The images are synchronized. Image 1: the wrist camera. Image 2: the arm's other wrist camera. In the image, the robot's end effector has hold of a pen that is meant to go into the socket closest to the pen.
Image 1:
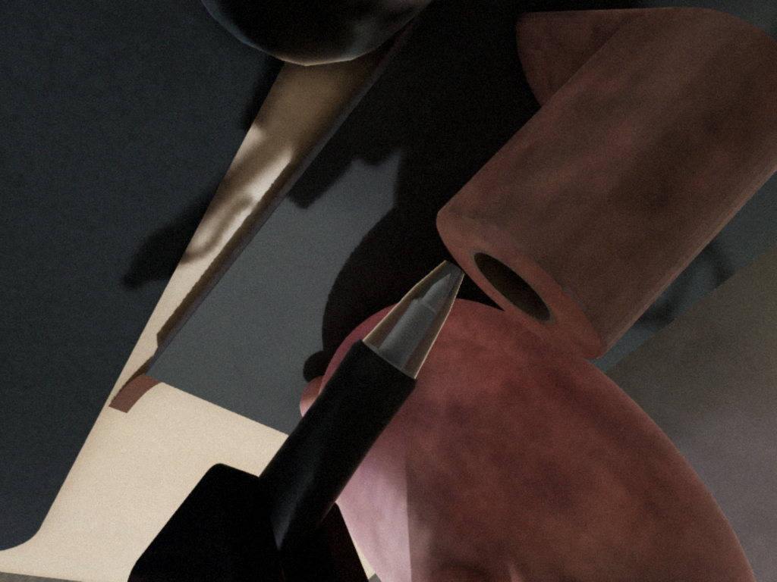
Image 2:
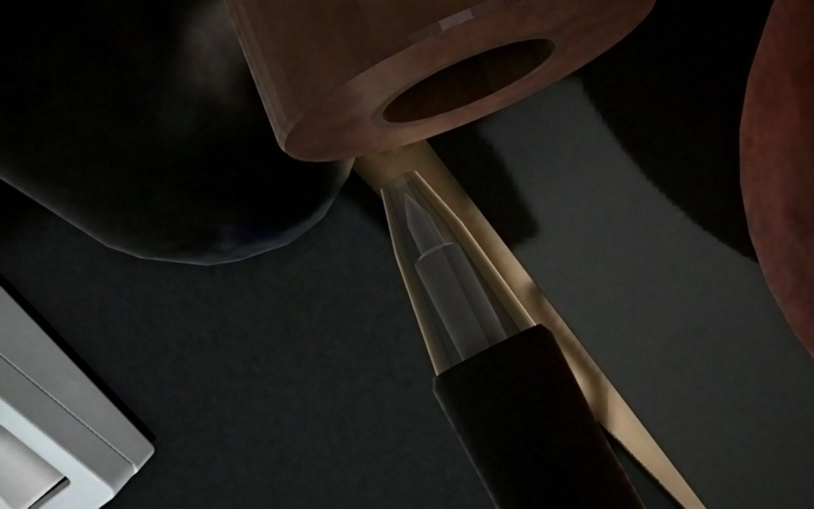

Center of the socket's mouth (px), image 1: (510, 286)
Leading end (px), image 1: (454, 267)
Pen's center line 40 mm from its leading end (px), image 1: (296, 488)
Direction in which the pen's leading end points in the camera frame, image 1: [0.58, -0.81, 0.05]
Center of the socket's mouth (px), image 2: (468, 83)
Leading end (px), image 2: (398, 181)
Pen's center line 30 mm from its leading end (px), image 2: (559, 493)
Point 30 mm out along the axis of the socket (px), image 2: (603, 419)
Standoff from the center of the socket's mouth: 5 mm
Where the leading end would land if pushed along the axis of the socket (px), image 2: (379, 131)
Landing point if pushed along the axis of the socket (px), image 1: (476, 244)

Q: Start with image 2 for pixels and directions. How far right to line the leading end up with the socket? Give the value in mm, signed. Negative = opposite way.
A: 9

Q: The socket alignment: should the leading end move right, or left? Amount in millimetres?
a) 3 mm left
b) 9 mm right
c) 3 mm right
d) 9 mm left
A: b

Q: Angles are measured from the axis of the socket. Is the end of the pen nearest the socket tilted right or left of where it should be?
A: left

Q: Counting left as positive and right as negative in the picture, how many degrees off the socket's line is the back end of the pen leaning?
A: -6°

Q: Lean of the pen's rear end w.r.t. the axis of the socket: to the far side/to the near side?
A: Near side

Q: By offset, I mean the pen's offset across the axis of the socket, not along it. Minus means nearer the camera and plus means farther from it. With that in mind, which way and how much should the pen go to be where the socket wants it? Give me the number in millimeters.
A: -4 mm
